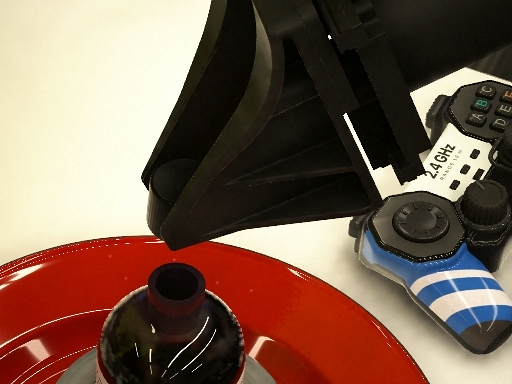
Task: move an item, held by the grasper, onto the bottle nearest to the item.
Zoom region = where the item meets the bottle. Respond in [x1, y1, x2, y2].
[90, 160, 270, 340]
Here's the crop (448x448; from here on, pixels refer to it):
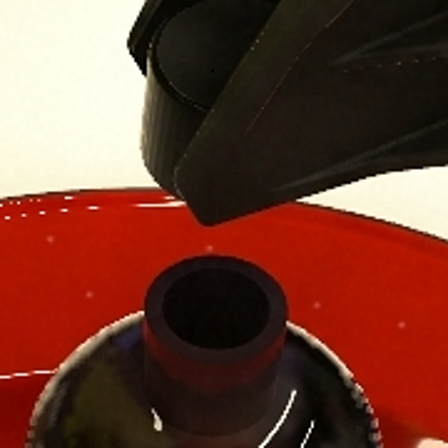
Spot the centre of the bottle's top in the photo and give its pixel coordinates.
(216,308)
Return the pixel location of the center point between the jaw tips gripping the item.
(164,137)
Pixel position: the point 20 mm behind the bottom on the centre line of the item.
(236,55)
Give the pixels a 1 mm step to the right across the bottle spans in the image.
6.6
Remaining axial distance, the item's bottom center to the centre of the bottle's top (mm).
26.0 mm
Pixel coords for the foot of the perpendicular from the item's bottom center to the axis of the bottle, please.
(224,191)
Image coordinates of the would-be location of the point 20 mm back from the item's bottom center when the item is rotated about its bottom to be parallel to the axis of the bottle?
(234,55)
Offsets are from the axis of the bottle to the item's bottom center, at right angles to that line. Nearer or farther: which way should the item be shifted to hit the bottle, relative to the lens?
Nearer
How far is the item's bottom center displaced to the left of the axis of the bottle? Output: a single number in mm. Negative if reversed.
-0.2
